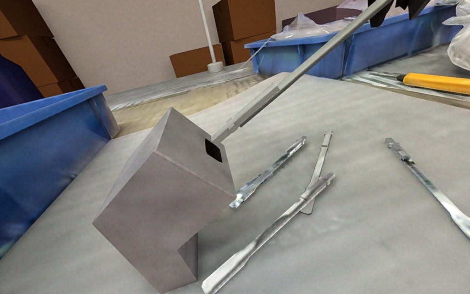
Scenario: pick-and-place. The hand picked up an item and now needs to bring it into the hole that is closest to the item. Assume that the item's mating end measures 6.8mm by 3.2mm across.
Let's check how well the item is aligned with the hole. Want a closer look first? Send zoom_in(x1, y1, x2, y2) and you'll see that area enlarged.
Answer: zoom_in(170, 60, 300, 190)
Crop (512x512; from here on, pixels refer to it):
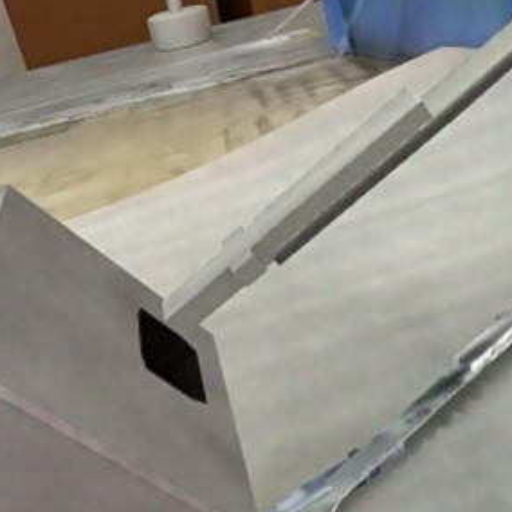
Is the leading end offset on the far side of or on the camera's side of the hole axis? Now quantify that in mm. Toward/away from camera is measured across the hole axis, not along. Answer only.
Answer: 7 mm to the camera's side
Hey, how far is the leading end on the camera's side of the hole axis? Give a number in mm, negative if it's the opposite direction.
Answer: +7
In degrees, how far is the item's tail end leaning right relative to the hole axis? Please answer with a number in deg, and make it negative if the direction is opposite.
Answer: +5
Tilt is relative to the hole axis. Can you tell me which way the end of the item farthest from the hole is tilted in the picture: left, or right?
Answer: Right
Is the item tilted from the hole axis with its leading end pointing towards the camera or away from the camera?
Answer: towards
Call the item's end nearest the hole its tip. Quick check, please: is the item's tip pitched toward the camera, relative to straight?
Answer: Yes
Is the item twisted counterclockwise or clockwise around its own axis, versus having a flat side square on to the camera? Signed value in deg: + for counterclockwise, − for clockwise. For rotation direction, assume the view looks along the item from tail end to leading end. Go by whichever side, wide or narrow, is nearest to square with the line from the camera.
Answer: +27
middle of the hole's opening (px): [171, 355]
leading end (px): [172, 319]
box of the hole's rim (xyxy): [140, 314, 202, 399]
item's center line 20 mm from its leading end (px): [327, 187]
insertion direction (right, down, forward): [-0.69, 0.67, 0.27]
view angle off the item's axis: 74°
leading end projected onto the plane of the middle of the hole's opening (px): [136, 356]
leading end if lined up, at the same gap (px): [204, 321]
